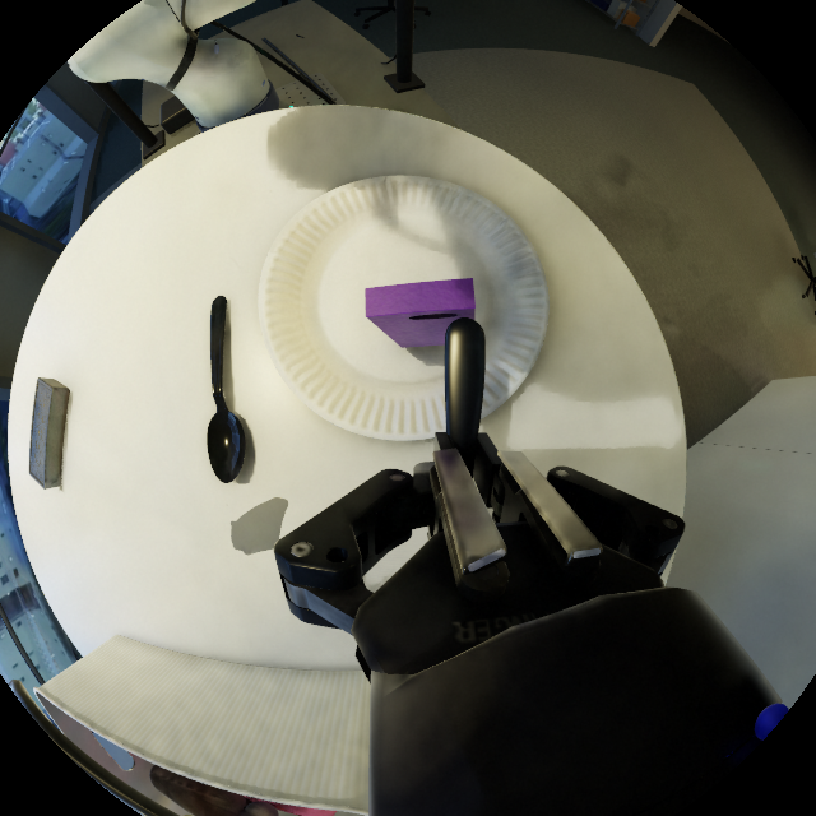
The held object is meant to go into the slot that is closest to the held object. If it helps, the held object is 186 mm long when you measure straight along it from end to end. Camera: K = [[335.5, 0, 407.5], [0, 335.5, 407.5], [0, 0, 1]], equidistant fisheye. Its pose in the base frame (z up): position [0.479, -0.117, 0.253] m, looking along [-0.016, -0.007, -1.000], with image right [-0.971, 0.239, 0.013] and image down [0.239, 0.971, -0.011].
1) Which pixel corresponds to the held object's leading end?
(464, 317)
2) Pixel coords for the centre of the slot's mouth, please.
(433, 316)
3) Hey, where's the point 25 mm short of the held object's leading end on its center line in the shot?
(464, 367)
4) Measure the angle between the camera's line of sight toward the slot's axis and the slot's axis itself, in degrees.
74
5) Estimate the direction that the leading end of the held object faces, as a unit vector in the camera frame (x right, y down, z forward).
[0.03, -1.00, -0.01]
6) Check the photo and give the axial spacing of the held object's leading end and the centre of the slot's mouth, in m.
0.0026
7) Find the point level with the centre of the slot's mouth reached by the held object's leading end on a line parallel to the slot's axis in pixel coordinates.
(464, 312)
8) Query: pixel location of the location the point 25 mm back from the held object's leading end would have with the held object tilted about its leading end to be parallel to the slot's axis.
(467, 367)
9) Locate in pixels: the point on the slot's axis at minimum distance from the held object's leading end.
(433, 321)
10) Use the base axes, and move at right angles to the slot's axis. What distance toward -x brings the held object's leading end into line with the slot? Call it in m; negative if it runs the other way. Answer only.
-0.0149
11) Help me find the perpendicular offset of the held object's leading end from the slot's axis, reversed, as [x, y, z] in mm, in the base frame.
[14.9, -3.1, -6.2]
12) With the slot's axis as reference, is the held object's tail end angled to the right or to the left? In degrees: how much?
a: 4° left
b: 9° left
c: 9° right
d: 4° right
a
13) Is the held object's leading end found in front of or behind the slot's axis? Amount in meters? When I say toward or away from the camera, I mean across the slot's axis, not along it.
Unclear from this view: somewhere between 0.0060 m in front and 0.0040 m behind. A closer look or another angle would help.
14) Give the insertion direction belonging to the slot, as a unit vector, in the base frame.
[-0.20, -0.98, 0.00]
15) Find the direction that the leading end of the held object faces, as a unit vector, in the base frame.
[-0.26, -0.96, 0.02]
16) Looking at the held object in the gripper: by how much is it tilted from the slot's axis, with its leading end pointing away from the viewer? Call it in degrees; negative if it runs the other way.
-1
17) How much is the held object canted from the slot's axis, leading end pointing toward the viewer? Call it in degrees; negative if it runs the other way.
1
